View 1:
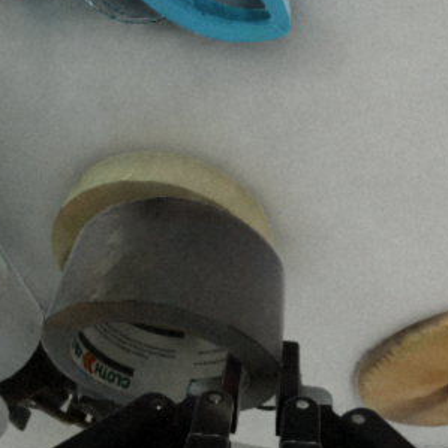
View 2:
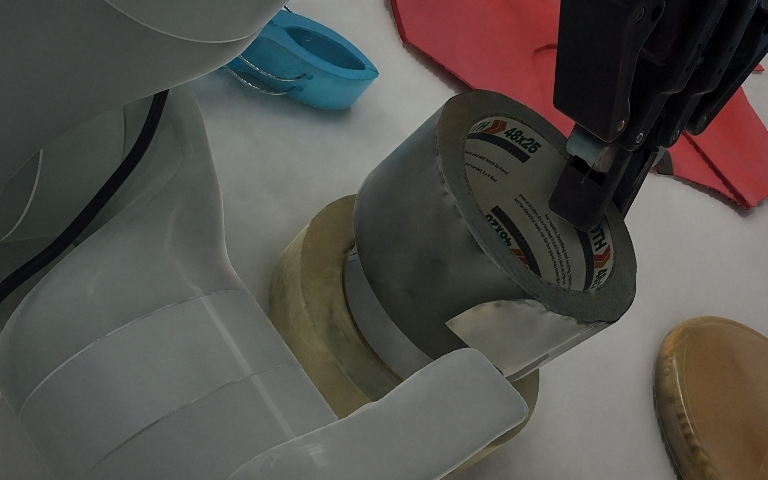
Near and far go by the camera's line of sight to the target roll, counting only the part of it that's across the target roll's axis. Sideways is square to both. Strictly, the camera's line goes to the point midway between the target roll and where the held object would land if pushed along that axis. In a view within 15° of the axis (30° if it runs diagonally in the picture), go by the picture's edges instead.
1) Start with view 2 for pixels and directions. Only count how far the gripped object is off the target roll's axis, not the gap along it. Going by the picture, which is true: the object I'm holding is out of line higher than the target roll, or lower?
higher
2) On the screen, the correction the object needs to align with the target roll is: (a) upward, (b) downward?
(b) downward
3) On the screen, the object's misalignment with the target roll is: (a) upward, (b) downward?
(a) upward
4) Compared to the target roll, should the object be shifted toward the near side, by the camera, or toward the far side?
Toward the near side, 17.2 mm.
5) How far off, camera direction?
17.2 mm too far from the camera.
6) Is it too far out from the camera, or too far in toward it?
Too far out from the camera, 17.2 mm.
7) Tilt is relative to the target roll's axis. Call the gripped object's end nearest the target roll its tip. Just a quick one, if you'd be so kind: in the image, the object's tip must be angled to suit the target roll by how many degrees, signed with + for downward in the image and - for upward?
+4°
